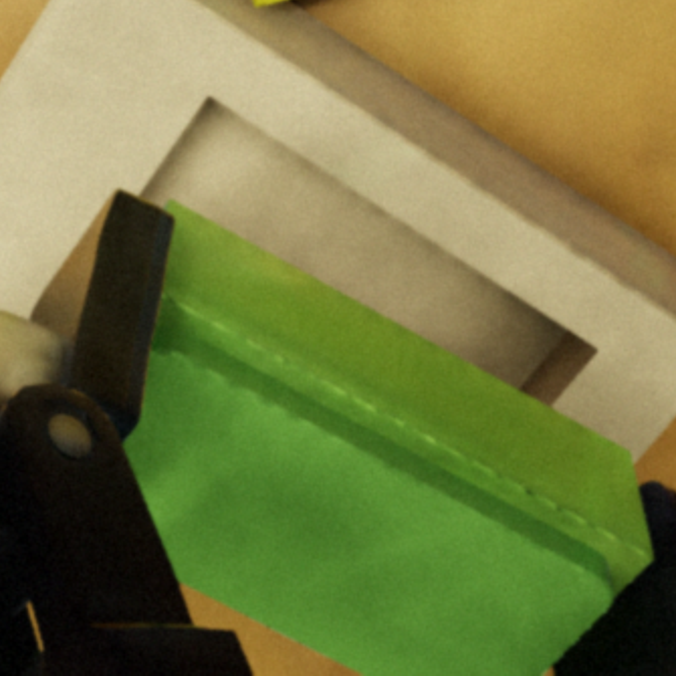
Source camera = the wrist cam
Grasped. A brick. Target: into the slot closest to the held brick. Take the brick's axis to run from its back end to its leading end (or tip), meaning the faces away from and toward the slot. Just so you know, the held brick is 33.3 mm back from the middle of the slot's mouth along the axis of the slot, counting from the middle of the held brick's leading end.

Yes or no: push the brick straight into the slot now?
No. Tilt the brick's back end 11° nearer to the camera, pivoting on its leading end. Then slide it straight in.
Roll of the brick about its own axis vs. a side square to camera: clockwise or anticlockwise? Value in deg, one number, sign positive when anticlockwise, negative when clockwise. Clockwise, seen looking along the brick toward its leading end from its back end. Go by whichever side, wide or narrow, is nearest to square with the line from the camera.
-32
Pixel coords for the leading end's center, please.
(332, 418)
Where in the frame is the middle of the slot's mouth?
(337, 313)
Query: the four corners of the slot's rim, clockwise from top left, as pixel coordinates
(206, 93), (598, 349), (458, 517), (81, 278)
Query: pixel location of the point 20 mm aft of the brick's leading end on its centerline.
(329, 527)
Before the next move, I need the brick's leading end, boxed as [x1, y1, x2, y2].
[40, 196, 630, 613]
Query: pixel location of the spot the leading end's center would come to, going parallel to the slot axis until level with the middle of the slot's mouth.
(334, 314)
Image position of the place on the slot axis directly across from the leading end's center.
(335, 417)
